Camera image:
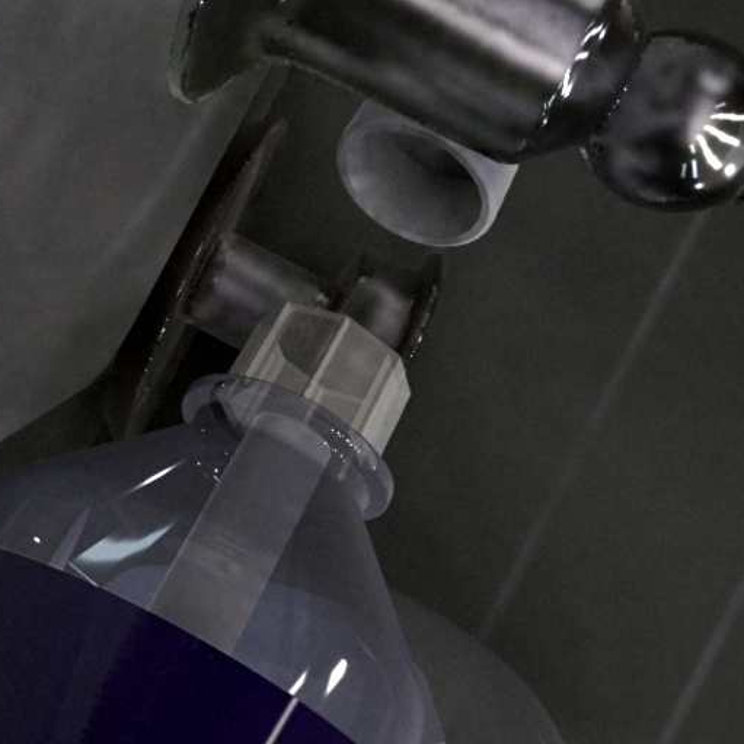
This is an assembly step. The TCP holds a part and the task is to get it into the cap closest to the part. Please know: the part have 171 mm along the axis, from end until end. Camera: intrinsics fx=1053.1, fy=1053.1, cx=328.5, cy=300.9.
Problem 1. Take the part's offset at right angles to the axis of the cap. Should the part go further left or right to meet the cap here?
left
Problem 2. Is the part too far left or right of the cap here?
right
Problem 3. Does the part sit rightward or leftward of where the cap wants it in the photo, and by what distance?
Rightward, 1.9 mm
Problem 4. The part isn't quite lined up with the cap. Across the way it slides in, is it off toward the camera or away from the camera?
toward
